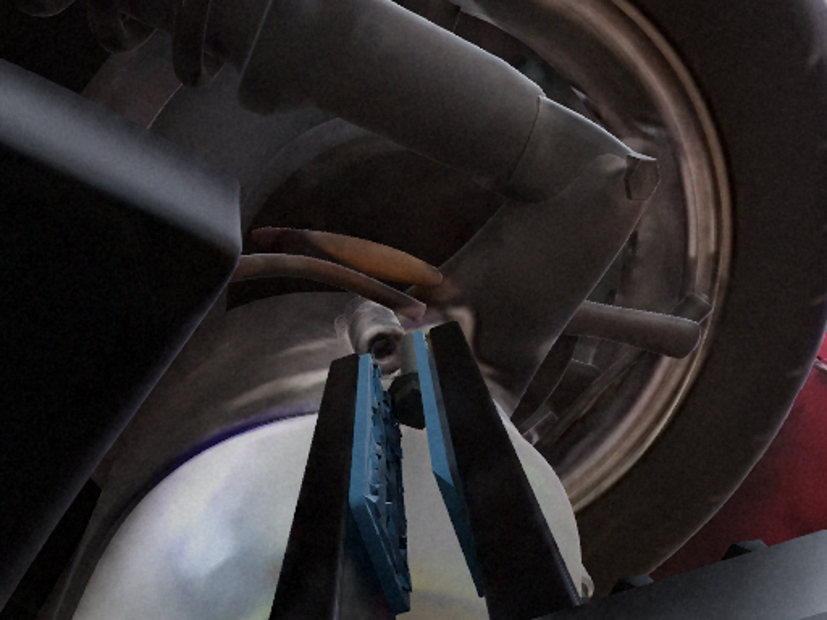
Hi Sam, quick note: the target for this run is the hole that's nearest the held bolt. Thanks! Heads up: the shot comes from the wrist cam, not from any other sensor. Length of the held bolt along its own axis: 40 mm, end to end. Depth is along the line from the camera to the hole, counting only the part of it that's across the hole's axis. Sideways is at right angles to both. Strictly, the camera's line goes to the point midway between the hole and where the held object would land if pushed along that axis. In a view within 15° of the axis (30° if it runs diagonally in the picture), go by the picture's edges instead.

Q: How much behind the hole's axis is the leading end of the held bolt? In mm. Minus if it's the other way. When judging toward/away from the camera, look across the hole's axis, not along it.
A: -4.0
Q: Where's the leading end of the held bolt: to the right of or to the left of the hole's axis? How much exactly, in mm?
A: Right, 7.5 mm
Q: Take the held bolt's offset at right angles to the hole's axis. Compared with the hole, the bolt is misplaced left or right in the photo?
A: Right
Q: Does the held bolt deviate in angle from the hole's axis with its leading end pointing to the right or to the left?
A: Right
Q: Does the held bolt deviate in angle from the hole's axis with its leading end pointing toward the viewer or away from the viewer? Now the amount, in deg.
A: Away, 8°
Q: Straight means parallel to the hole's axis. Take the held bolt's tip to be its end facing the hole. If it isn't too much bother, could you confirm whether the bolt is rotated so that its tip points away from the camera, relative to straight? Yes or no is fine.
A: Yes
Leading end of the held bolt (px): (411, 343)
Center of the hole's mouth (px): (383, 351)
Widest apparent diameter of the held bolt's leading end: 24 px
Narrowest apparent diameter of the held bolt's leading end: 22 px
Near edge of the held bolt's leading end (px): (407, 332)
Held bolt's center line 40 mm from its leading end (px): (417, 410)
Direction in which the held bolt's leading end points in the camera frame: [-0.03, -0.28, 0.96]
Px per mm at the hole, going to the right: 3.8
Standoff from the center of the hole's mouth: 10.9 mm
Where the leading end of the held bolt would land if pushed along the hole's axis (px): (403, 326)
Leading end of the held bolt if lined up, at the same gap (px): (390, 368)
